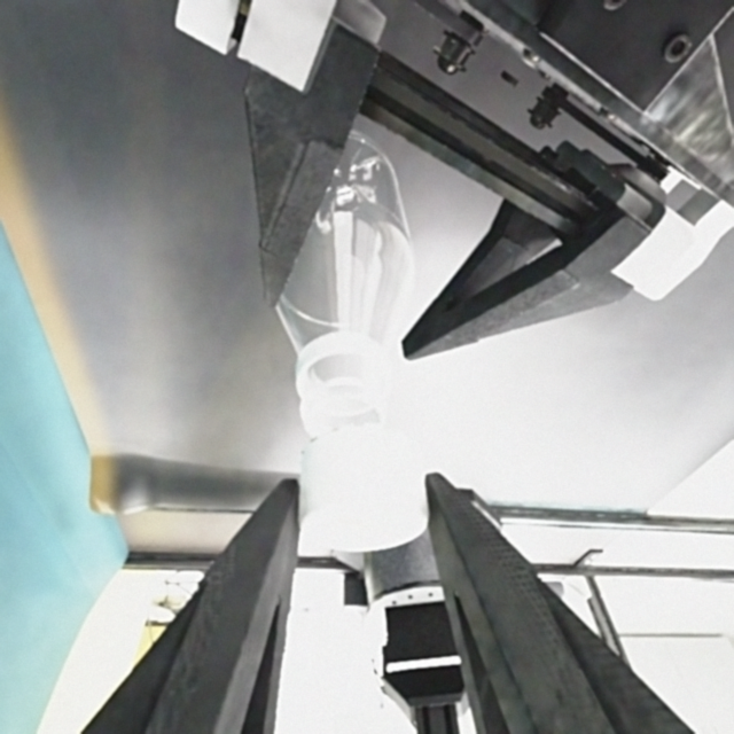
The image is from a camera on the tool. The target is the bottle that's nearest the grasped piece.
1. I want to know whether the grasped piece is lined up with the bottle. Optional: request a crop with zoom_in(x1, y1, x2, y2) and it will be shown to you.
zoom_in(190, 300, 530, 640)
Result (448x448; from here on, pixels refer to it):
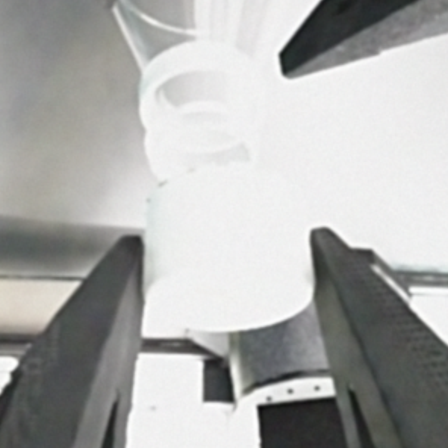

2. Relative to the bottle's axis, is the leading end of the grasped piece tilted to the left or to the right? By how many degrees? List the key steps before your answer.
Leading end at (225, 207)
10 mm back along its center line: (227, 255)
If it were straight, that would be at (227, 253)
The difference has a component of 0.2 px to the left
At about 5.51 px/mm, that's 0.2 / 5.51 = 0.0 mm
Its rear end leans asin(0.0 / 10) = 0° that way
Answer: 0°

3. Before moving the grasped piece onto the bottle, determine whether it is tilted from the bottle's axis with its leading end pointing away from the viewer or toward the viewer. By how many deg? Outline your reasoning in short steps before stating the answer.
Leading end at (225, 207)
10 mm back along its center line: (227, 255)
If it were straight, that would be at (227, 253)
The difference has a component of 2.5 px away from the viewer
At about 2.95 px/mm, that's 2.5 / 2.95 = 0.8 mm
Its rear end leans asin(0.8 / 10) = 5° that way, so its leading end points toward the viewer
Answer: toward, 5°

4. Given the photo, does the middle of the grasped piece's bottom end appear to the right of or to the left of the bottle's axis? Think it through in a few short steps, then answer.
Leading end at (225, 207), bottle at (203, 160)
Gap along the axis ≈ 19.8 mm
Pushed straight on, it lands at (221, 131)
Its miss has a component of 18.9 px to the right
Scale that way ≈ 4.48 px/mm
Offset = 18.9 / 4.48 = 4.2 mm
Answer: right

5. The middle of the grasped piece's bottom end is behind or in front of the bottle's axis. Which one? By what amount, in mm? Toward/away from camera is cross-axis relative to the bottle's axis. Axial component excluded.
in front, 9.5 mm
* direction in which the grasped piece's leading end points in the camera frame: [-0.05, -0.74, 0.67]
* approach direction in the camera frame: [-0.05, -0.68, 0.73]
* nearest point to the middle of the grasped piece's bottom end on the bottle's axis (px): (205, 235)
